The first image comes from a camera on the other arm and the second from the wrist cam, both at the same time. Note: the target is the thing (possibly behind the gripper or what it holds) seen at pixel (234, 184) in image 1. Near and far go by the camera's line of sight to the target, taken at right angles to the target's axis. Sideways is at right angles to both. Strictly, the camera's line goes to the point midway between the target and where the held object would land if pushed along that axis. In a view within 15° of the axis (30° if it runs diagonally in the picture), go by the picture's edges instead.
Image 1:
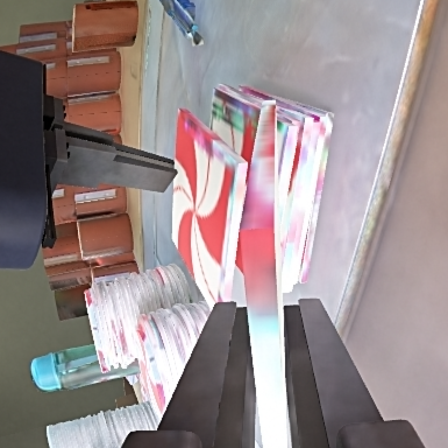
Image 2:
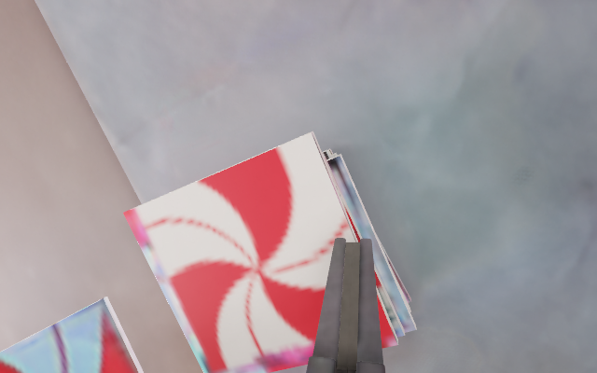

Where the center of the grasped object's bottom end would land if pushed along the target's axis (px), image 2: [268, 254]
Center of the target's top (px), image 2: [278, 280]
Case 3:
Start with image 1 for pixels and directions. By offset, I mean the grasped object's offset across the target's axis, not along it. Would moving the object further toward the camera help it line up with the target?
Yes
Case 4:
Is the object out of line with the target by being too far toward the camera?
No
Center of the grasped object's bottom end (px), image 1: [203, 209]
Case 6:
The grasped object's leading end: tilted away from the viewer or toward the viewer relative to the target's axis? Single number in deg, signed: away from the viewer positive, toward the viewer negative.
0
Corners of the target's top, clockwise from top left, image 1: [213, 87], [289, 125], [262, 300], [202, 221]
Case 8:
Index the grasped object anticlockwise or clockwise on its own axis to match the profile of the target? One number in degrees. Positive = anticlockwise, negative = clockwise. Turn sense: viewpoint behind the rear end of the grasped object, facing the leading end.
2
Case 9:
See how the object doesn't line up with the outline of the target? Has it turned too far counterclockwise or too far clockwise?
clockwise
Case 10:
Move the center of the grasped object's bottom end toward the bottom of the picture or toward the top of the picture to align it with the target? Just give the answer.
Up
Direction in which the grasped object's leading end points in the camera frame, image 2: [0.20, -0.22, 0.96]
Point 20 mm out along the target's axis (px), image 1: [203, 187]
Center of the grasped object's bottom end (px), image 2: [257, 271]
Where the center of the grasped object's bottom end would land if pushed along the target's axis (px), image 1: [231, 206]
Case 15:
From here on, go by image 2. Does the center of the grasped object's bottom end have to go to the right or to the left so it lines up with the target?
Right
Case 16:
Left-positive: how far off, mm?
12 mm
